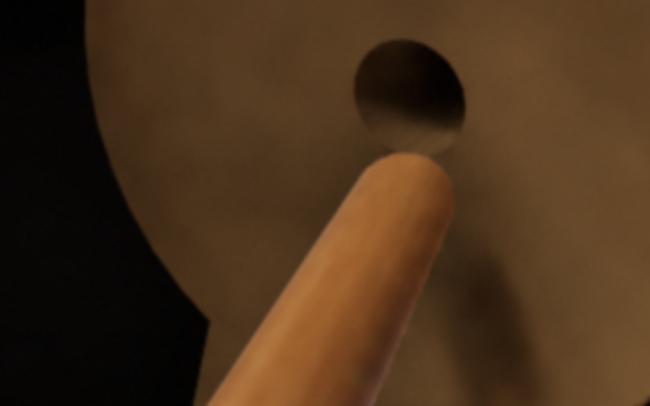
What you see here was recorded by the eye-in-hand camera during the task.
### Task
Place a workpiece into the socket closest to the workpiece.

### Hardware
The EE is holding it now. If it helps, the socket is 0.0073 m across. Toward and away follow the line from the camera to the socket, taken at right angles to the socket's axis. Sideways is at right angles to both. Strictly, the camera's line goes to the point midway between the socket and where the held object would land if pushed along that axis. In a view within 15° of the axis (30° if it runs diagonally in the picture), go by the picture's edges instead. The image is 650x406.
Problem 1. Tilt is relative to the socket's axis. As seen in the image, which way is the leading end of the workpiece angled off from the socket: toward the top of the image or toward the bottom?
top

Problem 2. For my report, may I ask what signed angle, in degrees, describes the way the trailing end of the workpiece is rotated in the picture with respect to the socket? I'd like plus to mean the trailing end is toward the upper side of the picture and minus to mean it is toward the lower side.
-10°

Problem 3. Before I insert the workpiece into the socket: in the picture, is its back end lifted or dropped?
Dropped

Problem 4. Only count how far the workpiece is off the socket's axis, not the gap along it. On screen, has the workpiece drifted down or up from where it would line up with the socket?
Down

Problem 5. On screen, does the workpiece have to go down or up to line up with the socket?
Up

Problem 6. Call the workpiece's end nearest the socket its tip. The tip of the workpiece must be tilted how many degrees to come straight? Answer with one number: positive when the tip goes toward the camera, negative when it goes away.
+12°

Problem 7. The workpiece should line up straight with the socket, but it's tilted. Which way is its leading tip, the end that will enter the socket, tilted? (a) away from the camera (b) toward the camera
a

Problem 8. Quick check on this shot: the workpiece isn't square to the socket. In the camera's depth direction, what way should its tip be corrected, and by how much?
Toward the camera, 12°
